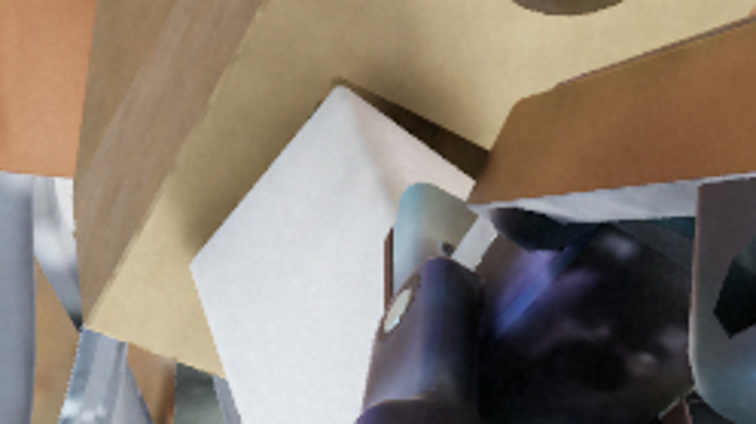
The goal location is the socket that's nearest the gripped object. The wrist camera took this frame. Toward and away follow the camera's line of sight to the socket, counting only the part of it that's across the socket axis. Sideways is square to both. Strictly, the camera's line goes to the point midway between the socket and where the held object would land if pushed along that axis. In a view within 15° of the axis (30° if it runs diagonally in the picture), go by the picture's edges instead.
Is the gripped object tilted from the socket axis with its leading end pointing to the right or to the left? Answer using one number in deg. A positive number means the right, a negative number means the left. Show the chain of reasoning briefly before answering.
Leading end at (353, 237)
10 mm back along its center line: (366, 270)
If it were straight, that would be at (370, 268)
The difference has a component of 4.3 px to the left
At about 7.1 px/mm, that's 4.3 / 7.1 = 0.6 mm
Its rear end leans asin(0.6 / 10) = 3° that way, so its leading end points to the right
=> 3
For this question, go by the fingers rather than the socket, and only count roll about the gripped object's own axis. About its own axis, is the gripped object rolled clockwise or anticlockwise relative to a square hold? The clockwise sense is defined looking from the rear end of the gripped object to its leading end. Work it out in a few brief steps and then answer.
Across its leading end, its midline runs from (278, 322) to (431, 147)
Square in the fingers, that would run from (291, 329) to (418, 139)
So it's rolled about 8° clockwise
=> clockwise
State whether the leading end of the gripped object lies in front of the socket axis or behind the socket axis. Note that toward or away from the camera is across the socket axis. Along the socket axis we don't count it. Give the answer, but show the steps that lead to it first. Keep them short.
Leading end at (353, 237), socket at (377, 228)
Gap along the axis ≈ 3.3 mm
Pushed straight in, it lands at (348, 227)
Its miss has a component of 15.3 px toward the viewer
Scale that way ≈ 5.74 px/mm
Offset = 15.3 / 5.74 = 2.7 mm
=> in front
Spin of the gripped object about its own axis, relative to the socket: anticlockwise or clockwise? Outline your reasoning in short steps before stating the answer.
Across its leading end, its midline runs from (278, 322) to (431, 147)
Matched to the socket, that would run from (294, 330) to (416, 138)
So it's rolled about 9° clockwise
=> clockwise
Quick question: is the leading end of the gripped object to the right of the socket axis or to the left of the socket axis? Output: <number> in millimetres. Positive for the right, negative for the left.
-3.7
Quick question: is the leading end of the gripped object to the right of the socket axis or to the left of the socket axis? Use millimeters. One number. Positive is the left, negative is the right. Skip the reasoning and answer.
3.7
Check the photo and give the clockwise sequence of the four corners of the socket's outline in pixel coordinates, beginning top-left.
(334, 73), (537, 173), (415, 365), (212, 285)
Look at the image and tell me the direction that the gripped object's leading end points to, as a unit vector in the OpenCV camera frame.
[-0.18, -0.42, 0.89]
